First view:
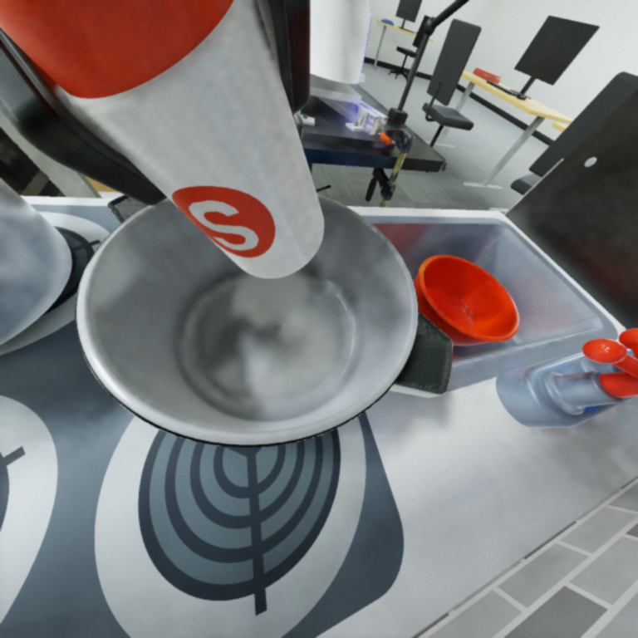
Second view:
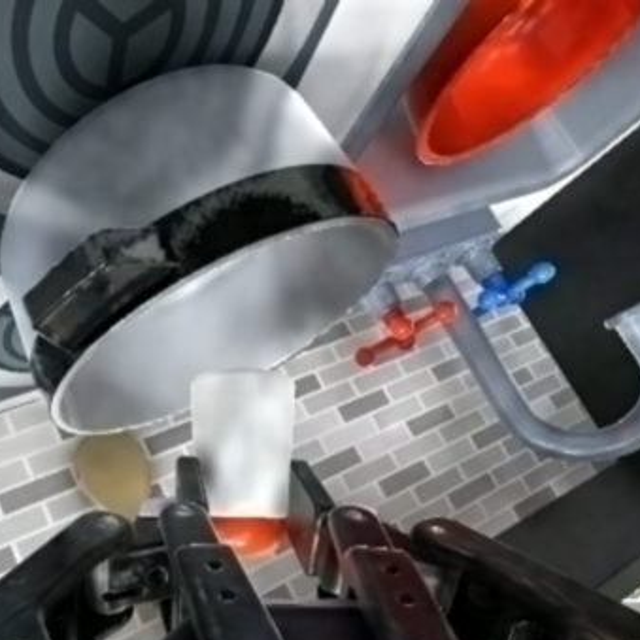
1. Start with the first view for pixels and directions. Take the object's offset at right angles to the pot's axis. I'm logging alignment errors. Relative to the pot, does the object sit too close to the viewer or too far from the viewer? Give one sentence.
It sits too far from the viewer.
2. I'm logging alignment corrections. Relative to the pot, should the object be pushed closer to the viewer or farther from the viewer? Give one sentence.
It should be pushed closer to the viewer.
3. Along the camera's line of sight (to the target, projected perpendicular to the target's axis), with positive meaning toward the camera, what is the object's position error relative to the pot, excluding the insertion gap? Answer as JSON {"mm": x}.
{"mm": -1.6}
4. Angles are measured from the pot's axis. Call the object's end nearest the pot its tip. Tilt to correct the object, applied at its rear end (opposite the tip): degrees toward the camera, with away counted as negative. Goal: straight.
-15°
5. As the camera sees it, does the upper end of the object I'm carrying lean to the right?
No
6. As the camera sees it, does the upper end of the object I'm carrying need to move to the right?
Yes
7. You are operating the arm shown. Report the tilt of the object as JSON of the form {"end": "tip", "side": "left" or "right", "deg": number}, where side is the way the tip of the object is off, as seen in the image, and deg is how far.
{"end": "tip", "side": "right", "deg": 22}
